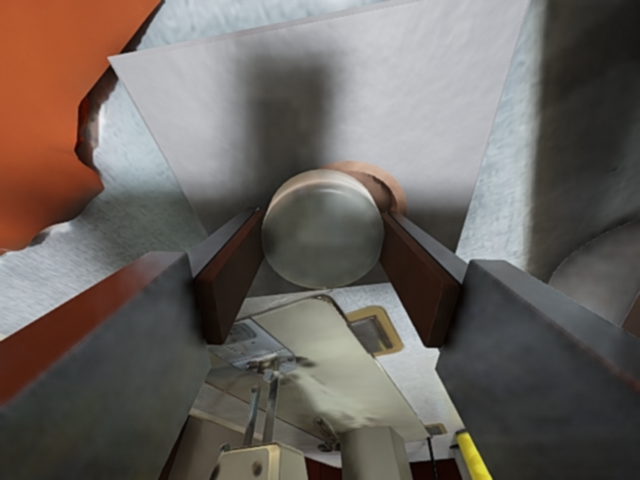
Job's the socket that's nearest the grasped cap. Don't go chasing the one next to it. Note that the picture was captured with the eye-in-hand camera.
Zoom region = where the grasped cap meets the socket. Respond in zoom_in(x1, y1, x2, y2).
zoom_in(200, 40, 440, 280)
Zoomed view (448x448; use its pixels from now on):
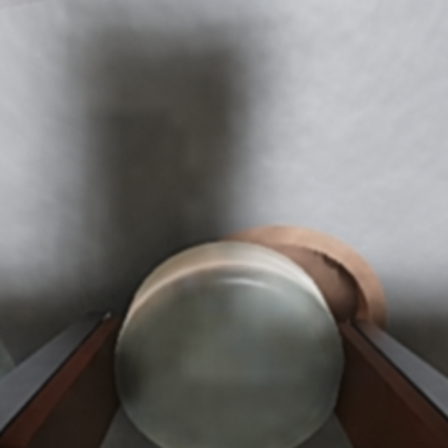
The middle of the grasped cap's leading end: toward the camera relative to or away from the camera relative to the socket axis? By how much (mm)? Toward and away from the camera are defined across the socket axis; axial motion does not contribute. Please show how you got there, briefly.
Leading end at (227, 339), socket at (269, 339)
Gap along the axis ≈ 3.4 mm
Pushed straight in, it lands at (227, 330)
Its miss has a component of 13.1 px toward the camera
Scale that way ≈ 3.86 px/mm
Offset = 13.1 / 3.86 = 3.4 mm
Answer: toward, 3.4 mm
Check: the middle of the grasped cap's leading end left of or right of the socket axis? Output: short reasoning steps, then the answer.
Leading end at (227, 339), socket at (269, 339)
Gap along the axis ≈ 3.4 mm
Pushed straight in, it lands at (227, 330)
Its miss has a component of 41.1 px left
Scale that way ≈ 4.63 px/mm
Offset = 41.1 / 4.63 = 8.9 mm
Answer: left
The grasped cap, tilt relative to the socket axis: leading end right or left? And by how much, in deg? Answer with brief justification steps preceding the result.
Leading end at (227, 339)
10 mm back along its center line: (229, 365)
If it were straight, that would be at (229, 369)
The difference has a component of 0.5 px right
At about 5.26 px/mm, that's 0.5 / 5.26 = 0.1 mm
Its back end leans asin(0.1 / 10) = 1° that way, so its leading end points left
Answer: left, 1 degree
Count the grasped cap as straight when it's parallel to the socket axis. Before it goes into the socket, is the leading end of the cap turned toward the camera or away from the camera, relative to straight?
away
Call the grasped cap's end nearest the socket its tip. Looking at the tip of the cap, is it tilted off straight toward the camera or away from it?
Away
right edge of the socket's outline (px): (369, 327)
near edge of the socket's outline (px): (262, 244)
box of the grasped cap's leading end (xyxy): [127, 240, 327, 416]
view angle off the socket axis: 35 degrees
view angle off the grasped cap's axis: 29 degrees
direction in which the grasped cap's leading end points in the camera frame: [-0.02, -0.55, 0.83]
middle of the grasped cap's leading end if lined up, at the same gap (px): (271, 348)
